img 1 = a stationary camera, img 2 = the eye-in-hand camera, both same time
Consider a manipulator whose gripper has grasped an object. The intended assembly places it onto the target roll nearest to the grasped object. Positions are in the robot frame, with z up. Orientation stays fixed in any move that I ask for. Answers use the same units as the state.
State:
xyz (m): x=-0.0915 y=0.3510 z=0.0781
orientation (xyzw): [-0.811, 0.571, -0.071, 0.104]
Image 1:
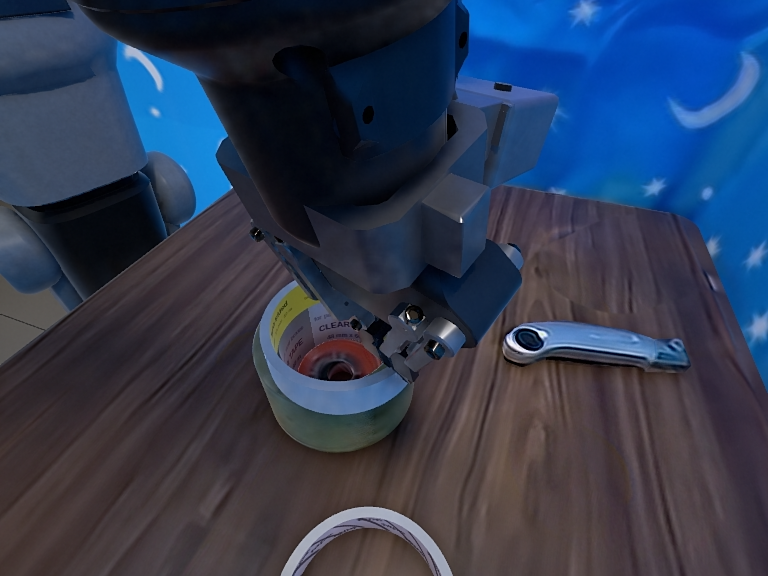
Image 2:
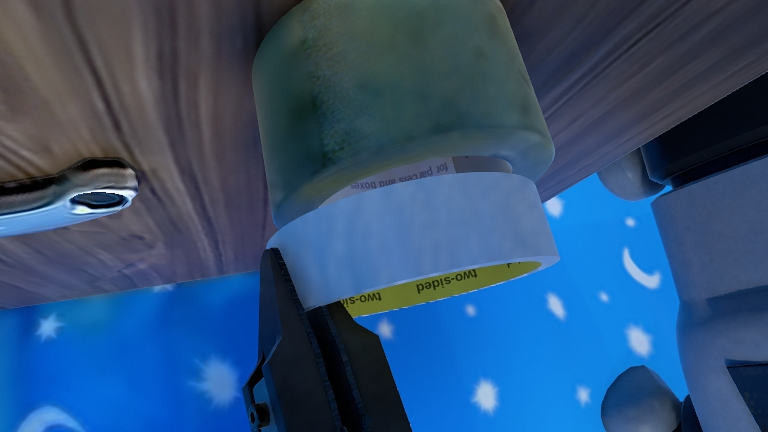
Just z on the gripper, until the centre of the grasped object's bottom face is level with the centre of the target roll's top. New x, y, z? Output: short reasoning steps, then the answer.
Now at x=-0.0915 y=0.3510 z=0.0781
Move by x=0.0000 y=0.0000 z=-0.0159
x: -0.0915 + 0.0000 = -0.0915
y: 0.3510 + 0.0000 = 0.3510
z: 0.0781 - 0.0159 = 0.0622
Answer: x=-0.0915 y=0.3510 z=0.0622

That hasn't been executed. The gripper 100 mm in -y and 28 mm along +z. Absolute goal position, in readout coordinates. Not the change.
x=-0.0915 y=0.2510 z=0.1061
